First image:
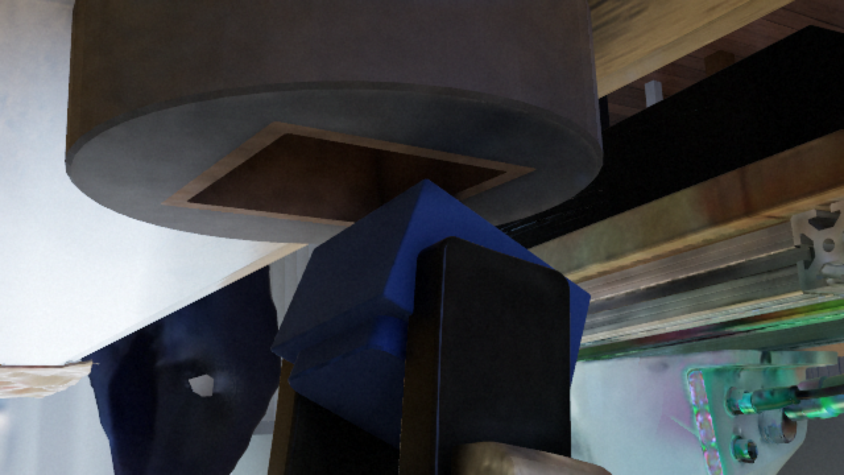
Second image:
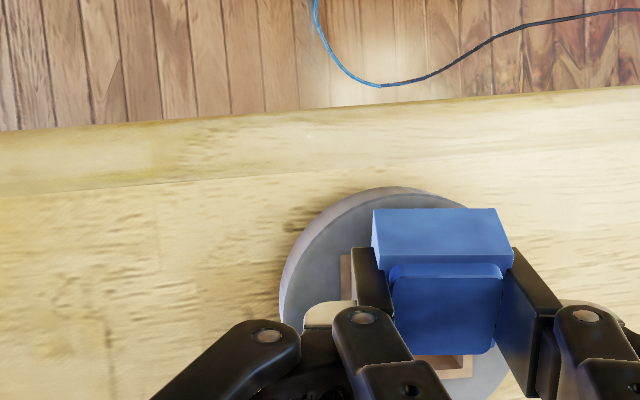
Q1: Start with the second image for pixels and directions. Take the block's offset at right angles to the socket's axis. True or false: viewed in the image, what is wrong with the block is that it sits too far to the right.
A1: True
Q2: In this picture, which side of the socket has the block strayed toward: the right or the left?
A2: It has strayed toward the right.
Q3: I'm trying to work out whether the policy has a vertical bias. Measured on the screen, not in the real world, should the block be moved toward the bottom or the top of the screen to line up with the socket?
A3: Bottom
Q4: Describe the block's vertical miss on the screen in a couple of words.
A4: Too far up
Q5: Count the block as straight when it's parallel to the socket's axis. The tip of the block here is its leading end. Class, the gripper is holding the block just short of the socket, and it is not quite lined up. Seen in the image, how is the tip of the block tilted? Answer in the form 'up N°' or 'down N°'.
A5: up 27.4°
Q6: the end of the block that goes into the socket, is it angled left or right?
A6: right
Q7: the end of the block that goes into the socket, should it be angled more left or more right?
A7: left
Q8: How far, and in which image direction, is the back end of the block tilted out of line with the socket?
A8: 5.4° to the left
